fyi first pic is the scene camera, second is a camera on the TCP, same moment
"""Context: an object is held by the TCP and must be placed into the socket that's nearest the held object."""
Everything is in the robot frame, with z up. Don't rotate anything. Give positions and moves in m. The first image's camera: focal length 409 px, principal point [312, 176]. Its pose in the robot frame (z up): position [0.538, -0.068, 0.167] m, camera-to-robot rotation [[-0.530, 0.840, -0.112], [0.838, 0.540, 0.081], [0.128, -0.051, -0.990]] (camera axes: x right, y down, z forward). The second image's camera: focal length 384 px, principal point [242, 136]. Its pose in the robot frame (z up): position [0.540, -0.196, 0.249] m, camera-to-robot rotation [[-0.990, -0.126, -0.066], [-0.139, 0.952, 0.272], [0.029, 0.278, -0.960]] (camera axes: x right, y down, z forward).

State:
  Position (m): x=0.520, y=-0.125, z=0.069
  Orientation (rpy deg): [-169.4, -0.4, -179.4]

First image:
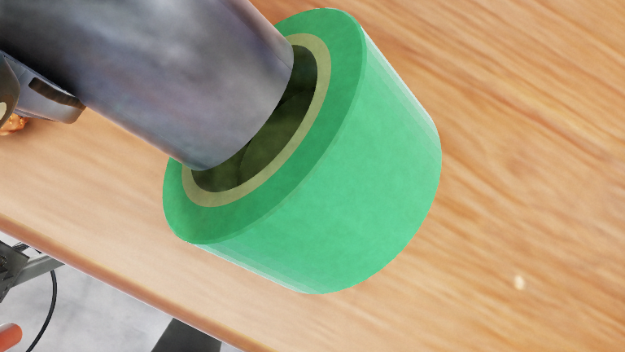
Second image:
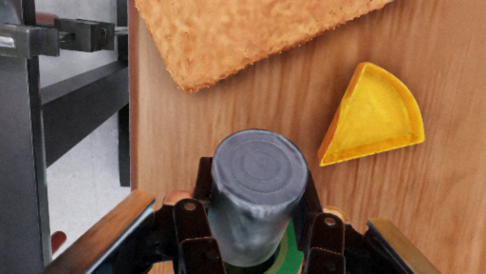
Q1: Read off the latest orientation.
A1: [-169.4, -0.4, -179.4]
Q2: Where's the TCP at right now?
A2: x=0.520, y=-0.125, z=0.069
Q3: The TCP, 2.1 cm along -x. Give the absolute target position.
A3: x=0.499, y=-0.125, z=0.069
